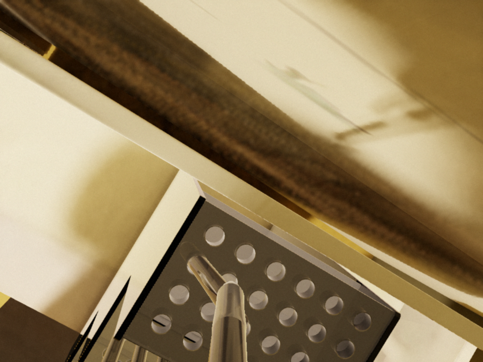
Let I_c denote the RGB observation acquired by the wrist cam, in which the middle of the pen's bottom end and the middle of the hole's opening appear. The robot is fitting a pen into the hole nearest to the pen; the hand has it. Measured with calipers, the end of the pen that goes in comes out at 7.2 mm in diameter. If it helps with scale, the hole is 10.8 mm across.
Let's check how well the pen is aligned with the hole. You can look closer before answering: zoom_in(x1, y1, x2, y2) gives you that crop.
zoom_in(160, 200, 290, 330)
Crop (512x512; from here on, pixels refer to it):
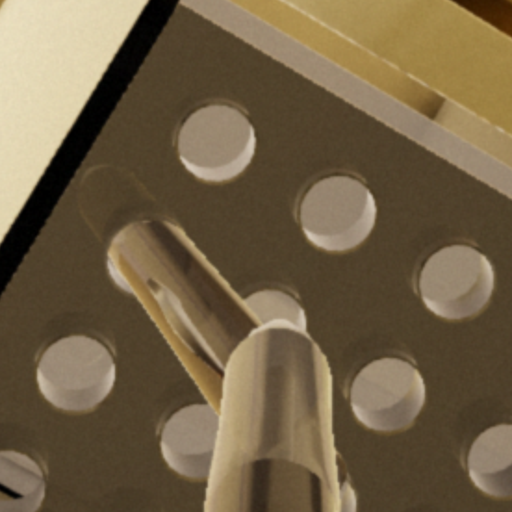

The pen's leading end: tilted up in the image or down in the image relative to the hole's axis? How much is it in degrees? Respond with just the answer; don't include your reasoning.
1° down

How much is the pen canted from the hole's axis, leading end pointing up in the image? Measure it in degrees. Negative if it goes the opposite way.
-1

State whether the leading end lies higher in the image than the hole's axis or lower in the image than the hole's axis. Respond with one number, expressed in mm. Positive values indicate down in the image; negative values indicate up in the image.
6.7

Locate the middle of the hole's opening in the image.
x=216, y=143

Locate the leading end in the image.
x=279, y=333

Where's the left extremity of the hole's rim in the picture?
x=177, y=144

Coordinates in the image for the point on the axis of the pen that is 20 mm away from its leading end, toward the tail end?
x=277, y=390

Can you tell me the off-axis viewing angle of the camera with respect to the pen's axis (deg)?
16

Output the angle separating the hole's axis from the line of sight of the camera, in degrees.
12

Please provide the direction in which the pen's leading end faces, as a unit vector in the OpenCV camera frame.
[-0.01, -0.07, 1.00]

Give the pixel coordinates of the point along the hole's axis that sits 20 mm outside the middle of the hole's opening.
x=231, y=172

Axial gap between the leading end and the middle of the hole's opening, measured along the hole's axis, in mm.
Can't tell exactly from nearly end-on: about 52 to 82 mm. A look from the side would help.

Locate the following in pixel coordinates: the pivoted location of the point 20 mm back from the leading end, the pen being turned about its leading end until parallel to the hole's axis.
x=305, y=392

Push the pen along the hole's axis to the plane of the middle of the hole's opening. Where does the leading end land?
x=216, y=190

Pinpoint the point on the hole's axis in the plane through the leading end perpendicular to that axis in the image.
x=279, y=271
